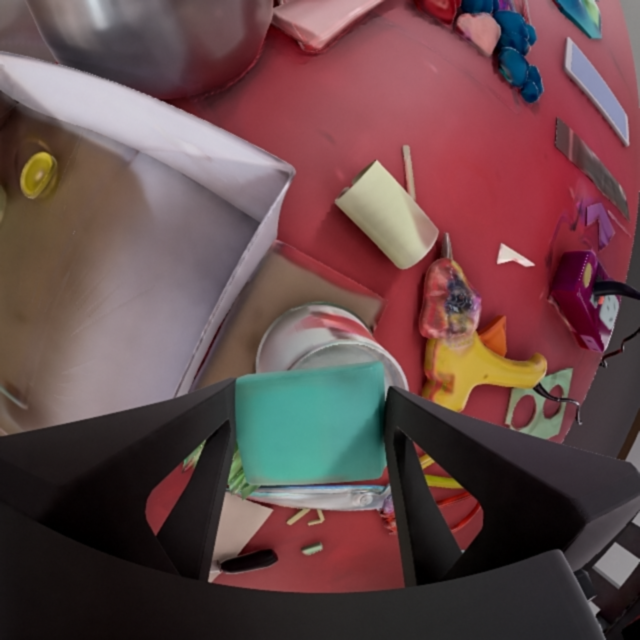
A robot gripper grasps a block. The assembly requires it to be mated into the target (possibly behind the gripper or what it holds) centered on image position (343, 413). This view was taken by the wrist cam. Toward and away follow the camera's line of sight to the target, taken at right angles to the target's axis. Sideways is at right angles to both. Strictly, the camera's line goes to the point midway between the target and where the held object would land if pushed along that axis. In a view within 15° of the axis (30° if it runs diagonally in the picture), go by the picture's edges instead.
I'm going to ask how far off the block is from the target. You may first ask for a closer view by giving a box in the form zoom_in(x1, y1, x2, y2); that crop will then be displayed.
zoom_in(130, 200, 490, 560)
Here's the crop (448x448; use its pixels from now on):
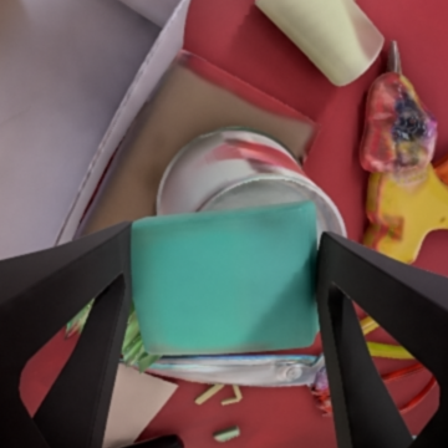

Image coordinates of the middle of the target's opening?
(266,265)

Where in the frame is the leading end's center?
(233,280)

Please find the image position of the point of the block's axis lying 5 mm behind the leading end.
(234,288)

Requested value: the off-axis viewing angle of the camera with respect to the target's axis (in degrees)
28 degrees

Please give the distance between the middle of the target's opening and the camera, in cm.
11.5 cm

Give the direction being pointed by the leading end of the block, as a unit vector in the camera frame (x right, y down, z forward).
[-0.03, -0.10, 0.99]

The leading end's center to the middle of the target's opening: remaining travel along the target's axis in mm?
6.8 mm

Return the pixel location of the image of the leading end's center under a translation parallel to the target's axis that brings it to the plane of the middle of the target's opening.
(229,269)

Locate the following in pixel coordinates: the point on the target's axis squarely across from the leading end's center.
(272,274)

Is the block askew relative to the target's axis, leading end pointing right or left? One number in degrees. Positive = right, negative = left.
+8

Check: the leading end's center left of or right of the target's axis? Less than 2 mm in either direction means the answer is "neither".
left

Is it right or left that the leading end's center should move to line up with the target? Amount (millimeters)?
right, 10.0 mm

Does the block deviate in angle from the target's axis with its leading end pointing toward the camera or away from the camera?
away

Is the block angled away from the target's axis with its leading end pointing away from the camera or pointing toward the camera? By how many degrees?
away, 5 degrees
